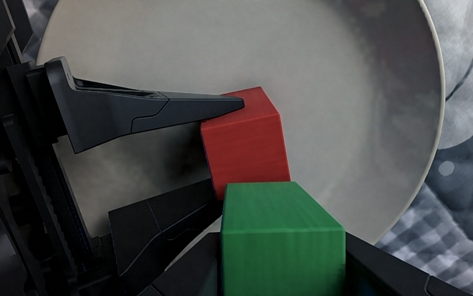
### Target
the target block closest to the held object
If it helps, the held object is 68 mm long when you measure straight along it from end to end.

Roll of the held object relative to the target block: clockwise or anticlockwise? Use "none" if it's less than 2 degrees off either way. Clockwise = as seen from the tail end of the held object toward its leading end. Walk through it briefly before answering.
Across its leading end, its midline runs from (226,218) to (297,216)
Matched to the target block, that would run from (227,224) to (296,210)
So it's rolled about 10° clockwise
Answer: clockwise
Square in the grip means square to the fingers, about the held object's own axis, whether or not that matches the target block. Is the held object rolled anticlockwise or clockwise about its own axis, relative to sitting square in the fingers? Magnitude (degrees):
clockwise, 1 degree
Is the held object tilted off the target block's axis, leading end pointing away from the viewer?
yes
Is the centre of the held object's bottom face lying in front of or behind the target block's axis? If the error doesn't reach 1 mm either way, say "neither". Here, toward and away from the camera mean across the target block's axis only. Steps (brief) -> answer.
Leading end at (262,217), target block at (247,158)
Gap along the axis ≈ 10.7 mm
Pushed straight on, it lands at (259,204)
Its miss has a component of 47.4 px away from the viewer
Scale that way ≈ 2.23 px/mm
Offset = 47.4 / 2.23 = 21.3 mm
Answer: behind
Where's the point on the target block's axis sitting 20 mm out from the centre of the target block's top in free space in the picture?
(251,179)
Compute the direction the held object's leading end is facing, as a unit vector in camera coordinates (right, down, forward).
[-0.01, -0.07, 1.00]
